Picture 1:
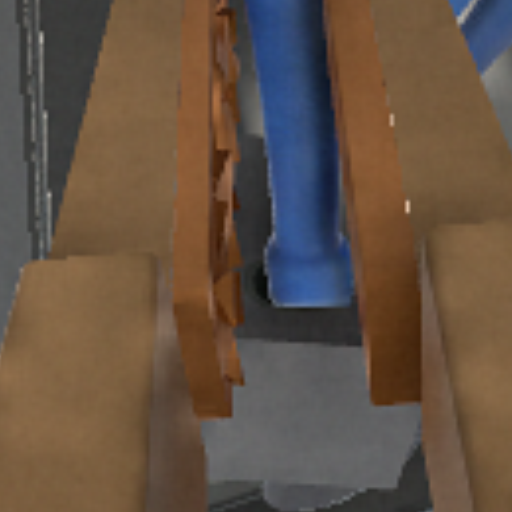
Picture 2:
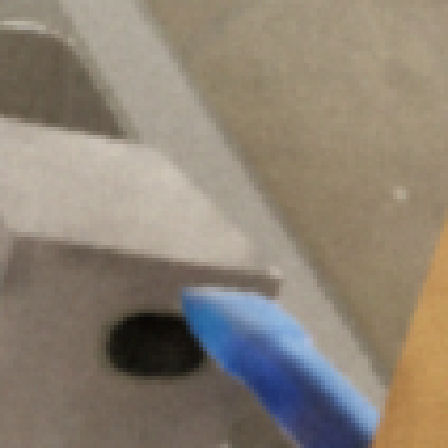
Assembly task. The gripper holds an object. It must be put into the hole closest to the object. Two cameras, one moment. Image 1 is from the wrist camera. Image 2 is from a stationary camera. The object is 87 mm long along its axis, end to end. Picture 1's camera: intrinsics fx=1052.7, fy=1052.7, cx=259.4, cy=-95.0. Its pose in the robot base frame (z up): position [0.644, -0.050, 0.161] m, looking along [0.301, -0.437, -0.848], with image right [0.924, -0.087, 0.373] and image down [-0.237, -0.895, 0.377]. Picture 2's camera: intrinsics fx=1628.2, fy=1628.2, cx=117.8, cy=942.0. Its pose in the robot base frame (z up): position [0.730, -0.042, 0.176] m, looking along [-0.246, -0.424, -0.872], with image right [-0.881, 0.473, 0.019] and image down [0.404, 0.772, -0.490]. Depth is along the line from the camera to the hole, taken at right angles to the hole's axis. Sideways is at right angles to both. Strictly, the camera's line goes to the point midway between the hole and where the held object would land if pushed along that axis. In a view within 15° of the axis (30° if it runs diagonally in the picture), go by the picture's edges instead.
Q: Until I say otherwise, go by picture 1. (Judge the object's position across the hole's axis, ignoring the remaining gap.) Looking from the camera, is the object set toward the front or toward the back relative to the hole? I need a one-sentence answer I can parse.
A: It is set toward the front.
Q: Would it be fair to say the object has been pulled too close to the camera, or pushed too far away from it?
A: pulled
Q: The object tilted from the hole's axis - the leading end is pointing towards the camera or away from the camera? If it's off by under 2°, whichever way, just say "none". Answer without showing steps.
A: Towards
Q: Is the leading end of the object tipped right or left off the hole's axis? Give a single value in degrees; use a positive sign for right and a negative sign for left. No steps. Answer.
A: +13
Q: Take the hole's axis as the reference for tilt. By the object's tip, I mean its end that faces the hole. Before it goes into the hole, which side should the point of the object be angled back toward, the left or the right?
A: It should be angled back toward the left.
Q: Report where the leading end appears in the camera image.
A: (313, 305)
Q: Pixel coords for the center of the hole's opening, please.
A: (296, 282)
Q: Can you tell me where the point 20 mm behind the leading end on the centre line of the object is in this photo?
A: (296, 154)
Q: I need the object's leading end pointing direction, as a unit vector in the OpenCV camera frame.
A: [0.10, 0.86, 0.49]
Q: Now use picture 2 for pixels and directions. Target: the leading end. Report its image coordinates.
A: (213, 295)
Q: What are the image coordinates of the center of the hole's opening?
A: (158, 346)
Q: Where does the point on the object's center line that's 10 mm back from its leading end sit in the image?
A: (284, 367)
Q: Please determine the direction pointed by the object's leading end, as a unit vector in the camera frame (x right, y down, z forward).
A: [-0.51, -0.73, 0.46]
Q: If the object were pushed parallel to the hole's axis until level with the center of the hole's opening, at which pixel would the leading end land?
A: (178, 256)
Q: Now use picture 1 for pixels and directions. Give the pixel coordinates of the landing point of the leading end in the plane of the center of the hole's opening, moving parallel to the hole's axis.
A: (304, 346)
